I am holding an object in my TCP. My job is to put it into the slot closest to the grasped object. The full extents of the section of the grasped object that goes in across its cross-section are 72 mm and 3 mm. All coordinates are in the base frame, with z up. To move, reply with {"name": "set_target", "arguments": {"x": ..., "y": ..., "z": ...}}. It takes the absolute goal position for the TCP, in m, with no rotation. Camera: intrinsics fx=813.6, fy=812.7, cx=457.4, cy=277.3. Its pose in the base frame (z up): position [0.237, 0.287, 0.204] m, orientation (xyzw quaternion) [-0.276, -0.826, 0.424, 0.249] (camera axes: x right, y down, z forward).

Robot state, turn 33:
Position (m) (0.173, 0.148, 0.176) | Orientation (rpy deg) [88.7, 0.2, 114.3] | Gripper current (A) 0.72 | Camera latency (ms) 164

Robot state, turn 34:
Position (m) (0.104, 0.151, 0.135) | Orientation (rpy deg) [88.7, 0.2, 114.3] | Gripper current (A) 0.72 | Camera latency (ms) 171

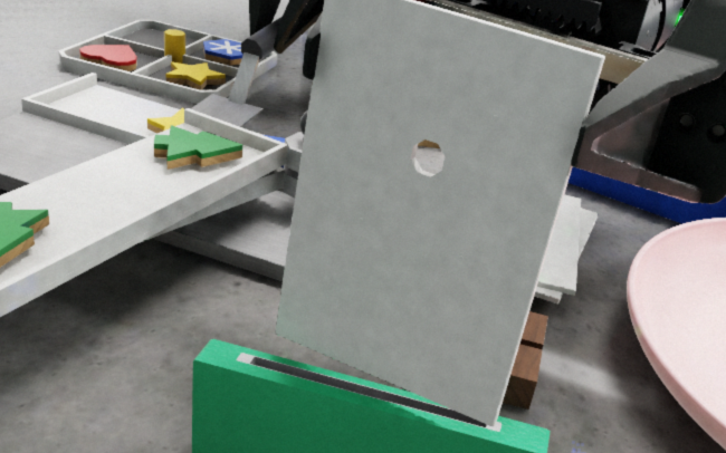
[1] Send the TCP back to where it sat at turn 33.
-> {"name": "set_target", "arguments": {"x": 0.173, "y": 0.148, "z": 0.176}}
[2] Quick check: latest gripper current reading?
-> 0.72 A
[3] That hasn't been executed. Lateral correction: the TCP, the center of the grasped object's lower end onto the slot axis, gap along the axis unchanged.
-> {"name": "set_target", "arguments": {"x": 0.106, "y": 0.148, "z": 0.135}}
